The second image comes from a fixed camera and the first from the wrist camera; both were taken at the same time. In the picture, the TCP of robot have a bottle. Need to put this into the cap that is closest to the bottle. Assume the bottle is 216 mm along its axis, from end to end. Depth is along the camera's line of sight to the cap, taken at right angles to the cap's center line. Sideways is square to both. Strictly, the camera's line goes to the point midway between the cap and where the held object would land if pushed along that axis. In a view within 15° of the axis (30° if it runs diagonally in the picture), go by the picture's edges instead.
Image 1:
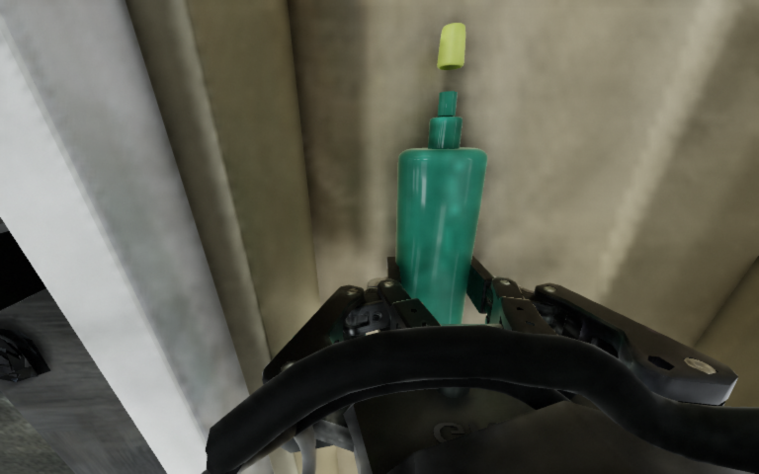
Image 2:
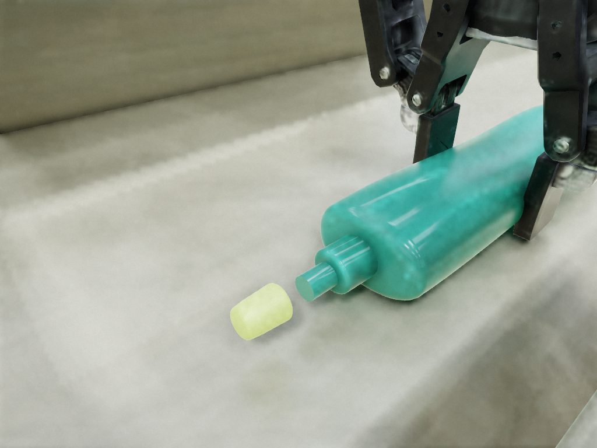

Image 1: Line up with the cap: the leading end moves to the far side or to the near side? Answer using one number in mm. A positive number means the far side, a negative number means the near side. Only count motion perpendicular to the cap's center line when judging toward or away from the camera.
-2
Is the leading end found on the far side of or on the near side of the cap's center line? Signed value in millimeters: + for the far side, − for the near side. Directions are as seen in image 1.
2
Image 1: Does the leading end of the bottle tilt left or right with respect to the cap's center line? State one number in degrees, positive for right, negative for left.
0
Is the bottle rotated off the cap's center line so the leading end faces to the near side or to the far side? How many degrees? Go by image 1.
far side, 1 deg
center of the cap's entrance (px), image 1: [450, 67]
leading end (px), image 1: [448, 92]
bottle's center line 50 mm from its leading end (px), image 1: [439, 195]
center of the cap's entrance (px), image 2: [280, 300]
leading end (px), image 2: [304, 288]
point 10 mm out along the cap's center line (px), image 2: [306, 285]
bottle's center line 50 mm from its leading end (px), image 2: [405, 227]
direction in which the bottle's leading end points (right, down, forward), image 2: [-0.75, 0.37, -0.54]
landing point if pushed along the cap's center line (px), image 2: [279, 303]
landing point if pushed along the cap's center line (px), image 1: [450, 68]
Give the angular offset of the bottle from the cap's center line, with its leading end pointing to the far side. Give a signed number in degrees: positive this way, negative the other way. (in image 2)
1
